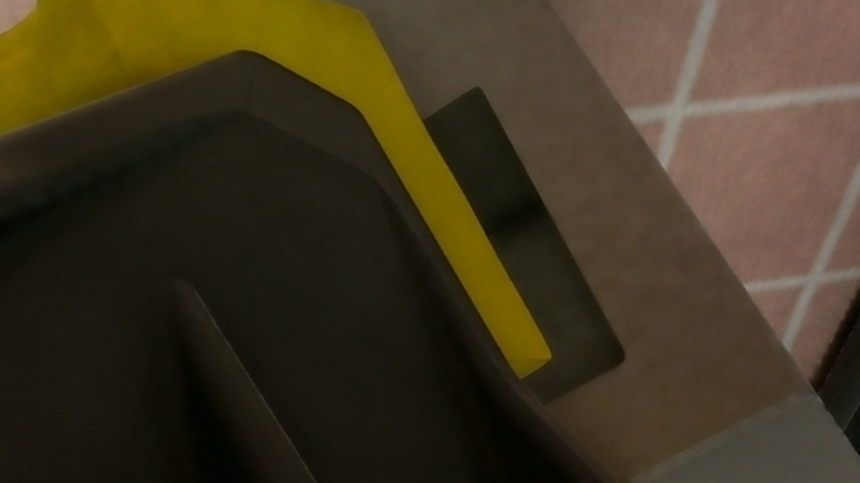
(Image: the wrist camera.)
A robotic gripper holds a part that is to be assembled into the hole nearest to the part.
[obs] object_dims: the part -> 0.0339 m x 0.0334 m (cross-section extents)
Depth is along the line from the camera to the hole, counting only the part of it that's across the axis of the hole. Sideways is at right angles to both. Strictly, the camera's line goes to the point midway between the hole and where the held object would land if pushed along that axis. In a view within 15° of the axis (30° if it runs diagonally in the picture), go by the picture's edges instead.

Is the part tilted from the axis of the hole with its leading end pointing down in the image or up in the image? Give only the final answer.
up
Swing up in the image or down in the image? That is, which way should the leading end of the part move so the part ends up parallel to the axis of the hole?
down
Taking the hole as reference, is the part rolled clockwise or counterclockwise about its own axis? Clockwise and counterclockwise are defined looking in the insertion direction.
clockwise
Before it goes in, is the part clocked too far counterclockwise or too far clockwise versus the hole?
clockwise
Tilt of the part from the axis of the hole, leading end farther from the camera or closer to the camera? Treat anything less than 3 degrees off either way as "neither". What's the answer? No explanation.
farther
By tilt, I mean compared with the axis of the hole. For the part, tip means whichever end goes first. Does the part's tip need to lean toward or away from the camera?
It needs to lean toward the camera.
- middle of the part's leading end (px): (311, 275)
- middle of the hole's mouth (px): (383, 300)
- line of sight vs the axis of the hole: 42 degrees
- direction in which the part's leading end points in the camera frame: [0.67, 0.14, 0.73]
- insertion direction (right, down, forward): [0.58, 0.57, 0.58]
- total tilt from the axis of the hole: 26 degrees
